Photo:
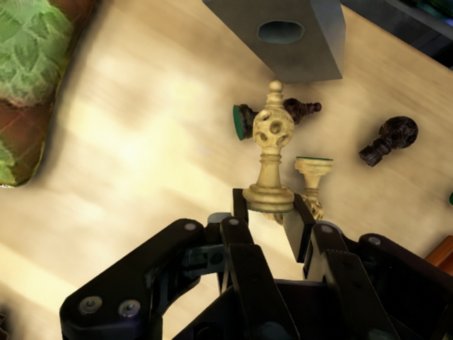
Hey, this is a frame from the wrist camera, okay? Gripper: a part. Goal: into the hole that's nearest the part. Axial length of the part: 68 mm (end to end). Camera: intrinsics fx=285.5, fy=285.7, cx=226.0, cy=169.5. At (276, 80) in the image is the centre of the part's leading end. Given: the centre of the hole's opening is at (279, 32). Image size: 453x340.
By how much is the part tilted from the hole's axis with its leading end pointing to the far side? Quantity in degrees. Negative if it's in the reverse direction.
-5

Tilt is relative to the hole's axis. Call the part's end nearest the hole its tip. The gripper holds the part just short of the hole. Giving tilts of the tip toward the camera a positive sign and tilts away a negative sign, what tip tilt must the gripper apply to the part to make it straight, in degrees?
-5°
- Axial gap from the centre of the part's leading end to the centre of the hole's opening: 26 mm

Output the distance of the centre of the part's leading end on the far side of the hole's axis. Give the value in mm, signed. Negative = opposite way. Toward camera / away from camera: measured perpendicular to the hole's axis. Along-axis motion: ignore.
0
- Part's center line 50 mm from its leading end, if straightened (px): (270, 174)
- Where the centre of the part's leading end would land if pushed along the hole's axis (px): (279, 32)
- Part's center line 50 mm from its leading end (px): (270, 174)

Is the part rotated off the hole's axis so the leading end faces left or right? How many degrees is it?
0°
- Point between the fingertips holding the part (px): (263, 205)
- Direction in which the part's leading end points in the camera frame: [0.06, -1.00, -0.07]
